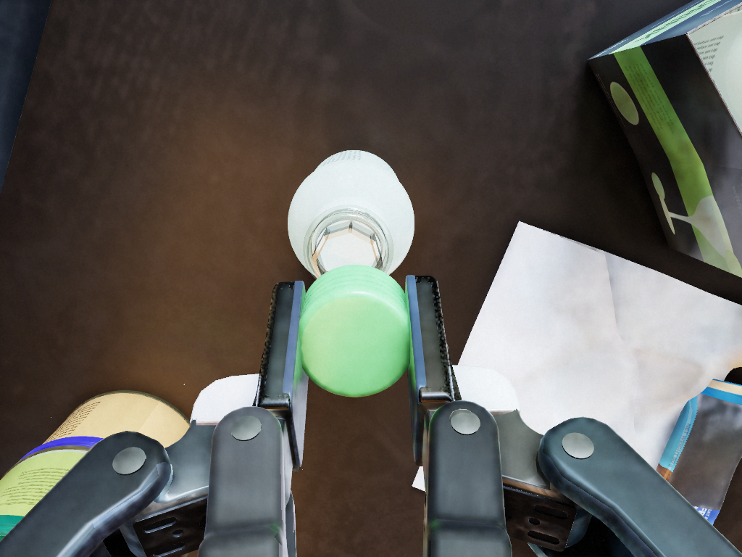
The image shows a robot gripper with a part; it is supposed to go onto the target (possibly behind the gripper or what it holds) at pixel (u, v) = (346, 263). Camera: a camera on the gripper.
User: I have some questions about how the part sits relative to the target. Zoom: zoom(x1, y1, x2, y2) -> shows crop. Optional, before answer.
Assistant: zoom(280, 180, 480, 380)
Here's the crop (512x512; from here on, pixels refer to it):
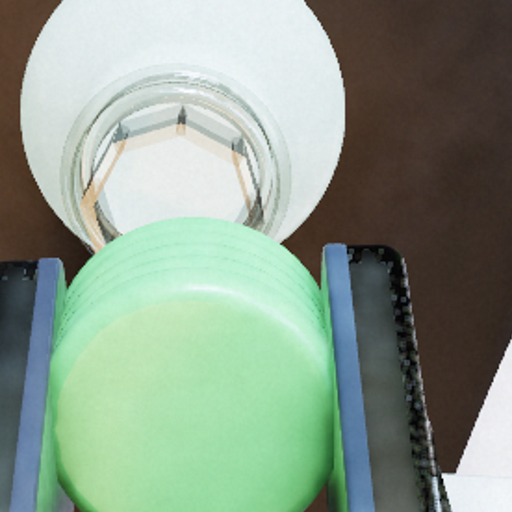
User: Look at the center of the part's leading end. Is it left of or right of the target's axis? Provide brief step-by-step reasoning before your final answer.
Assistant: Leading end at (194, 344), target at (171, 215)
Gap along the axis ≈ 33.9 mm
Pushed straight on, it lands at (197, 255)
Its miss has a component of 25.7 px right
Scale that way ≈ 9.03 px/mm
Offset = 25.7 / 9.03 = 2.8 mm
Final answer: Right
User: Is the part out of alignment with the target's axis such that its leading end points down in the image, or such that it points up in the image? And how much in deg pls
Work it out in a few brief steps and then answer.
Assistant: Leading end at (194, 344)
10 mm back along its center line: (193, 388)
If it were straight, that would be at (193, 378)
The difference has a component of 10.8 px down in the image
At about 11.09 px/mm, that's 10.8 / 11.09 = 1.0 mm
Its tail end leans asin(1.0 / 10) = 6° that way, so its leading end points up in the image
Final answer: 6° up
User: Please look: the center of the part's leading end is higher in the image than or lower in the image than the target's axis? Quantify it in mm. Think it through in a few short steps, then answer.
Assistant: Leading end at (194, 344), target at (171, 215)
Gap along the axis ≈ 33.9 mm
Pushed straight on, it lands at (197, 255)
Its miss has a component of 40.6 px down in the image
Scale that way ≈ 8.79 px/mm
Offset = 40.6 / 8.79 = 4.6 mm
Final answer: 4.6 mm lower
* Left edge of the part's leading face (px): (55, 344)
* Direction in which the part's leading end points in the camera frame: [-0.01, -0.33, 0.94]
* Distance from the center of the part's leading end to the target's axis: 5.4 mm
